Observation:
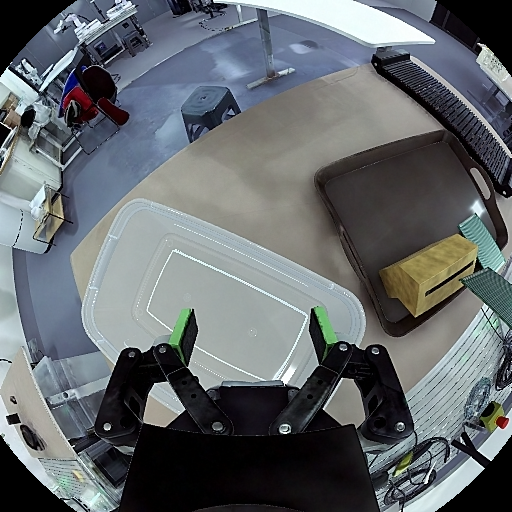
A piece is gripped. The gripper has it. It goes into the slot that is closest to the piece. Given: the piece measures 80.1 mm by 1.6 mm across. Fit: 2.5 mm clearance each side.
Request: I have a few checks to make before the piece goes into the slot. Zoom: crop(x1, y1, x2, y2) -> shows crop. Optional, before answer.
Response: crop(390, 200, 500, 310)
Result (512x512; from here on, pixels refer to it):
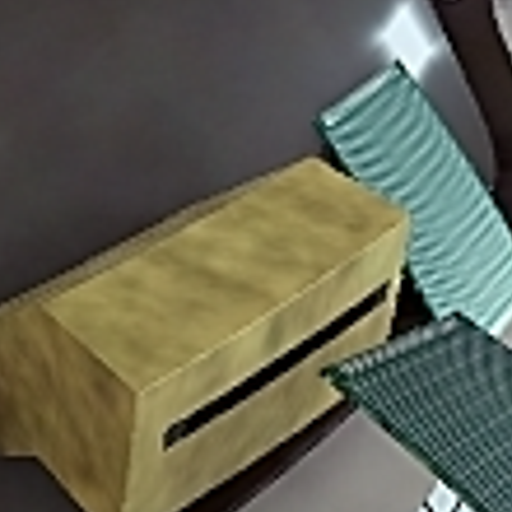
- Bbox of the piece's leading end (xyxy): [318, 310, 458, 374]
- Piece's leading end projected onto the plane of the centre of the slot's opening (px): x=339, y=297

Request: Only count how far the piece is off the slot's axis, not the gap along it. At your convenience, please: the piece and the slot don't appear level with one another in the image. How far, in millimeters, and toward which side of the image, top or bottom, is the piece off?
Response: Toward the top, 22.2 mm

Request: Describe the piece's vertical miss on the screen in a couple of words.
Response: Too far up

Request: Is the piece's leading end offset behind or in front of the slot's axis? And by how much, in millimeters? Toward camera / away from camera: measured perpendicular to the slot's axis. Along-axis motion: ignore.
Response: Hard to tell from this view: probably between 0.0 mm and 13.0 mm behind. A closer look or another angle would help.
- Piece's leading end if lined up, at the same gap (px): x=344, y=406
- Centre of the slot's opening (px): x=289, y=360
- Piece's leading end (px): x=396, y=339

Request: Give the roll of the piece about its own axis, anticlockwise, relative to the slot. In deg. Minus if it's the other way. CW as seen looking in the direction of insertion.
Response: -15.2

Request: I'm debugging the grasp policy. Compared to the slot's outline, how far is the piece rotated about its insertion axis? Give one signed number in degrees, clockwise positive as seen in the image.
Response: 15.2°
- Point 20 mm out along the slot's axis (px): x=337, y=400
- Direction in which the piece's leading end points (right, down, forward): [-0.08, -0.45, 0.89]
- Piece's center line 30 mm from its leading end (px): x=474, y=402
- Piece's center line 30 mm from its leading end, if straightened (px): x=474, y=401
